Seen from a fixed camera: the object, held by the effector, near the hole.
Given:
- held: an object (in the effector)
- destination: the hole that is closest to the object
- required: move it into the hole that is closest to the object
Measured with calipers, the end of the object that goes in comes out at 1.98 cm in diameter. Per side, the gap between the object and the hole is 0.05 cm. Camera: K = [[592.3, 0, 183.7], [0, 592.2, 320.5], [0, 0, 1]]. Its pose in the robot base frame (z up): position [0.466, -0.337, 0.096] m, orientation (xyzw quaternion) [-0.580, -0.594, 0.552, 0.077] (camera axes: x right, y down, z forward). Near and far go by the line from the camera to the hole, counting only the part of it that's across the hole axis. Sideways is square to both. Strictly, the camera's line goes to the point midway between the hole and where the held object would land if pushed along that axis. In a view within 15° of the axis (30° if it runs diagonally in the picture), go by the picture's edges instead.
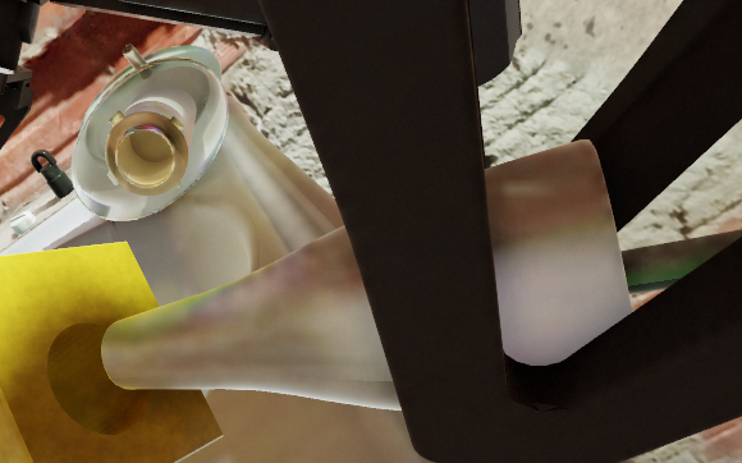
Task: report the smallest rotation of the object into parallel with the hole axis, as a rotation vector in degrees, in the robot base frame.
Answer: [19, -1, 3]
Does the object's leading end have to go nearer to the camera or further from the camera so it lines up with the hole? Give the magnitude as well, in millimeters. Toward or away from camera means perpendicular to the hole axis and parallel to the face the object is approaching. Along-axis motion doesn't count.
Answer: 3.1 mm nearer
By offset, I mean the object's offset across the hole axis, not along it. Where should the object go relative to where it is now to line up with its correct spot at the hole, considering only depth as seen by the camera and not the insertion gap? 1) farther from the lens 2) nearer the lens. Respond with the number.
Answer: 2
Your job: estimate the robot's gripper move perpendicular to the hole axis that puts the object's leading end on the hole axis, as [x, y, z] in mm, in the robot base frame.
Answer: [3.2, 0.0, 0.1]
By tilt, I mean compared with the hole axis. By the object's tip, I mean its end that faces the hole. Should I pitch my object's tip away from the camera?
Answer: Yes.
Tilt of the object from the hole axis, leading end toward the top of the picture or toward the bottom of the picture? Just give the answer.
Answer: up
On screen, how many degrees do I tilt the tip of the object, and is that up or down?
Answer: 19°, down
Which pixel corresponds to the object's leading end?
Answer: (123,354)
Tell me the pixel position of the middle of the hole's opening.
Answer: (101,376)
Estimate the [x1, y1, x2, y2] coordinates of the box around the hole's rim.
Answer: [47, 323, 148, 434]
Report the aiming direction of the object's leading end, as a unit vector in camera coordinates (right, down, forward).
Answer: [-0.82, 0.16, 0.56]
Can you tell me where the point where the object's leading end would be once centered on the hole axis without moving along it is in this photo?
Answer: (115,366)
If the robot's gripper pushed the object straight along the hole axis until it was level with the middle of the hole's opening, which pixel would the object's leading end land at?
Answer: (109,365)
